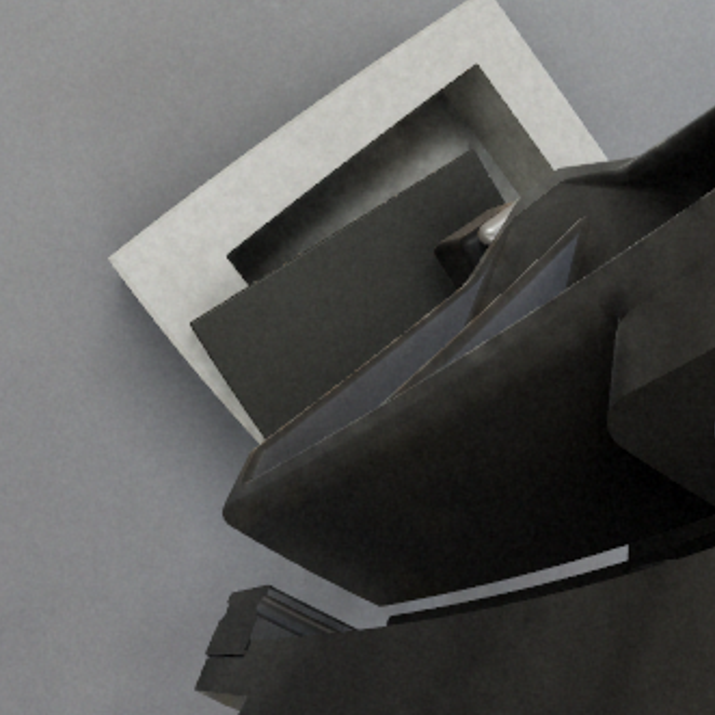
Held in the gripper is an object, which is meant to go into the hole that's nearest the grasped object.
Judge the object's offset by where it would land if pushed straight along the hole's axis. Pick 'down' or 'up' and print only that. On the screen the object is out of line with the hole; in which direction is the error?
down

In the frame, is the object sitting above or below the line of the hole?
Below

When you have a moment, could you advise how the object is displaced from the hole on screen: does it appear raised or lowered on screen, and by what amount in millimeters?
Lowered, 19 mm

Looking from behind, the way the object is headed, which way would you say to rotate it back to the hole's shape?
Counterclockwise.

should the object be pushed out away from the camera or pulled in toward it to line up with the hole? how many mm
pushed out away from the camera, 9 mm

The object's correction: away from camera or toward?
Away from the camera.
